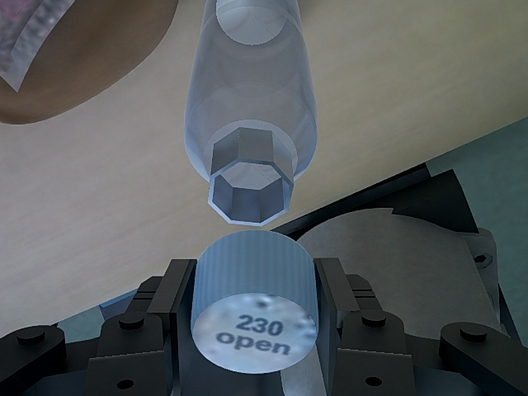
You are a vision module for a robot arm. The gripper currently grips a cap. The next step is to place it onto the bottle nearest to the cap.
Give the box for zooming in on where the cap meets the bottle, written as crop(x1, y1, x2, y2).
crop(60, 146, 310, 396)
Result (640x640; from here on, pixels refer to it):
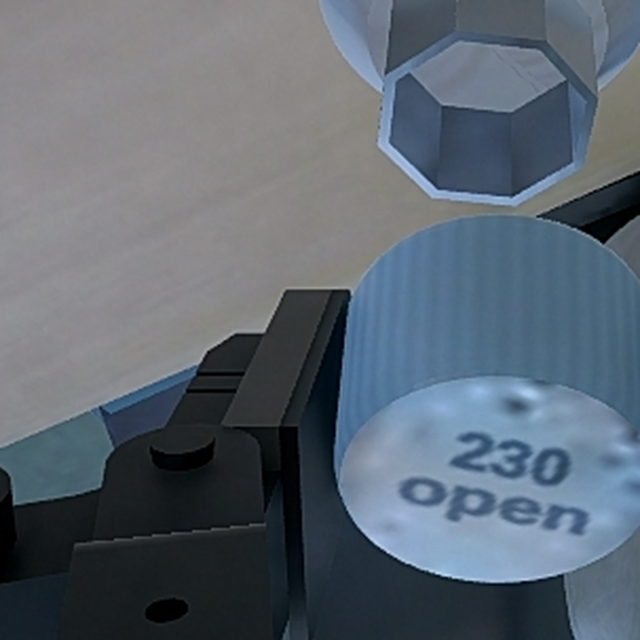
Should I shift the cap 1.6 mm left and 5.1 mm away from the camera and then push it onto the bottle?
Not yet. That move goes the wrong way. Move the cap 1.6 mm left and 5.1 mm toward the camera. Then push it straight on.
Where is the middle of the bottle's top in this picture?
(486, 122)
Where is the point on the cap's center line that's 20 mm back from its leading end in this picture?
(498, 468)
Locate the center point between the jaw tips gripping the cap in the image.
(500, 392)
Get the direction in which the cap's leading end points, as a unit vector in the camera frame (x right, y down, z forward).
[0.00, -0.60, 0.80]
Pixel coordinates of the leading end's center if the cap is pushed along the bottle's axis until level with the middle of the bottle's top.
(499, 154)
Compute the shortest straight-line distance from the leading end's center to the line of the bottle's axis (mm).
5.3 mm
